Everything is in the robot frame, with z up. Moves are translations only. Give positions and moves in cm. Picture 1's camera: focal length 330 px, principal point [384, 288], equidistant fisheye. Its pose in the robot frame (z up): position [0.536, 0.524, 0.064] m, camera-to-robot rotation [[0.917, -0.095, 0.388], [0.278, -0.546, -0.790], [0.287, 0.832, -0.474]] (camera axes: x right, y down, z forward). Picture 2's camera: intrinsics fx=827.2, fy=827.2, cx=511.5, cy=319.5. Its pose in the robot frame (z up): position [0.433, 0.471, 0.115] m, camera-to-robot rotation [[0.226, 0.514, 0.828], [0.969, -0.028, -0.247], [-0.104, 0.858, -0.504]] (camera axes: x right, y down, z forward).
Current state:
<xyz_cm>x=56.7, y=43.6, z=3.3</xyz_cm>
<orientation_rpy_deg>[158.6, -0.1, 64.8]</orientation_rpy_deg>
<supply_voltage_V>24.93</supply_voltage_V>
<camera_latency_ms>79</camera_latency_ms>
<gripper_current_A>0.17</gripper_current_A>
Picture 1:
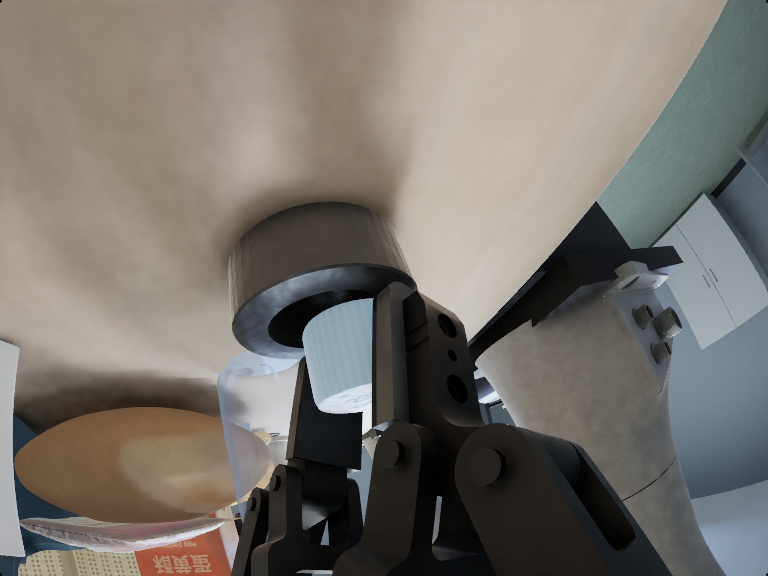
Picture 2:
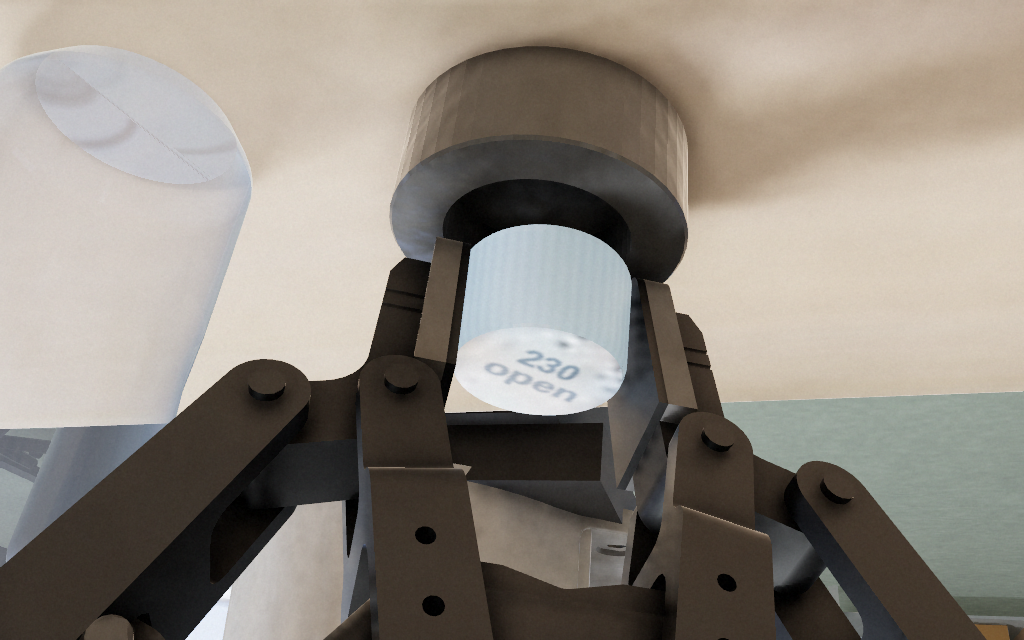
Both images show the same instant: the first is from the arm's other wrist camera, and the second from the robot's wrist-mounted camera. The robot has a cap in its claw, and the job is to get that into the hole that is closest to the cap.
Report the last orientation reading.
[158.6, -0.1, 64.8]

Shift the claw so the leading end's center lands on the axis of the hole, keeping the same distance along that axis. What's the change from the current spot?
x=-0.9, y=0.0, z=0.0

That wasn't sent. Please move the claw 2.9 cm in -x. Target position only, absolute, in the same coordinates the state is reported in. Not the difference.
x=53.8, y=43.6, z=3.3
